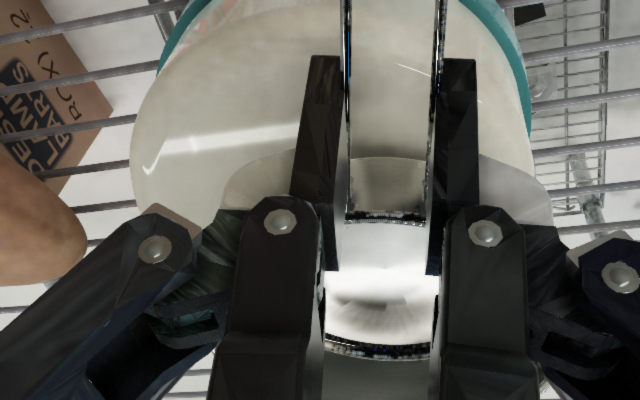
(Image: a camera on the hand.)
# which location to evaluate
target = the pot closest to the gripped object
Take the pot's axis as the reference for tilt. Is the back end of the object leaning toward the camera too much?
No
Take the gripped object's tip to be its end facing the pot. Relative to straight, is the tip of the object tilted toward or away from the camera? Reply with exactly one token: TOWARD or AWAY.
TOWARD
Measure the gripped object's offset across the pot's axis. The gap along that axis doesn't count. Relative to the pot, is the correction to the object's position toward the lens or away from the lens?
Toward the lens
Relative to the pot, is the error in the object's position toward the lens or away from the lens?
Away from the lens
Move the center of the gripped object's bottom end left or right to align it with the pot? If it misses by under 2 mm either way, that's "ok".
Left
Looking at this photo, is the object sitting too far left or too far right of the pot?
It's sitting too far right.
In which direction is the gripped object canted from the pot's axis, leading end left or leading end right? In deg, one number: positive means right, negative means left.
-1
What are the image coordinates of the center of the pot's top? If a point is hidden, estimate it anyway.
(321,217)
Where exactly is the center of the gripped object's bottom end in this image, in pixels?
(385,265)
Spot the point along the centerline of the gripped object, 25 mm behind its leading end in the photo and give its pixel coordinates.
(382,336)
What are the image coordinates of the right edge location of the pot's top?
(511,241)
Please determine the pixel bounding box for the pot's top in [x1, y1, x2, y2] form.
[136, 45, 515, 336]
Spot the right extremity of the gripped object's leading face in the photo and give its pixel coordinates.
(532,282)
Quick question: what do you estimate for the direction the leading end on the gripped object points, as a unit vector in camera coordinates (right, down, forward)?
[0.10, -0.69, 0.71]
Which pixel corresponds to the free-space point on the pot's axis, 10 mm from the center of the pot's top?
(316,241)
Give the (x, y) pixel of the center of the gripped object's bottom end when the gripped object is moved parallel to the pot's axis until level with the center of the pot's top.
(386,257)
